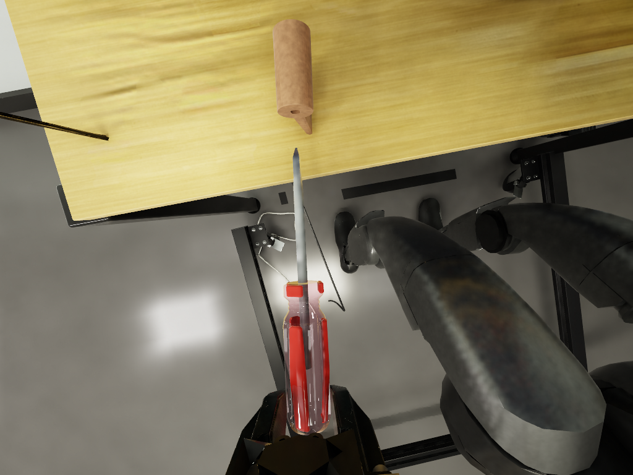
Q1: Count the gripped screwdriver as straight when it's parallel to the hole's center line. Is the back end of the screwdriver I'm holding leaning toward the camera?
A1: Yes.
